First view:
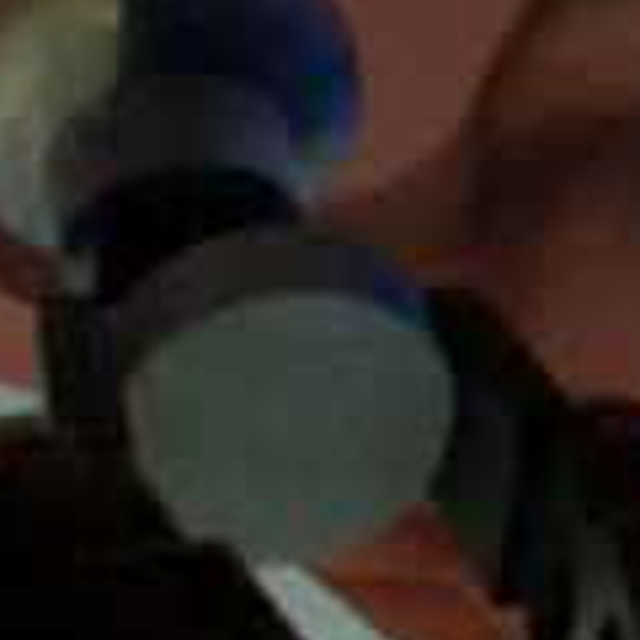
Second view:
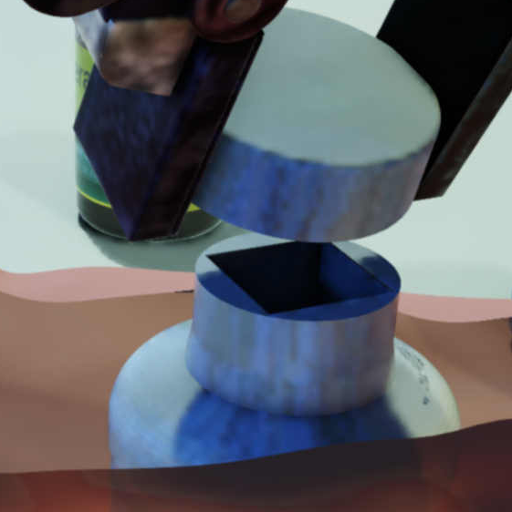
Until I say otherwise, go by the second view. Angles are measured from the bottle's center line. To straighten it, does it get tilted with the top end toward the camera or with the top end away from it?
Top away

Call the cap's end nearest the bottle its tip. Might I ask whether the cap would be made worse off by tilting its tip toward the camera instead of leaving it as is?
No

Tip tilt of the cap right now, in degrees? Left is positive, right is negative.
+9.9°

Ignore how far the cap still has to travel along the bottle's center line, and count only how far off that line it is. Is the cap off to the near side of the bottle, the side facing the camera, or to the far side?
near

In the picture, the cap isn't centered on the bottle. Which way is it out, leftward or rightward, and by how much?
Leftward, 4 mm

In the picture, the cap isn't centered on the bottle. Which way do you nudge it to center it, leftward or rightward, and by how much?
Rightward, 4 mm

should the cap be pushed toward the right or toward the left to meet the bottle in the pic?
toward the right
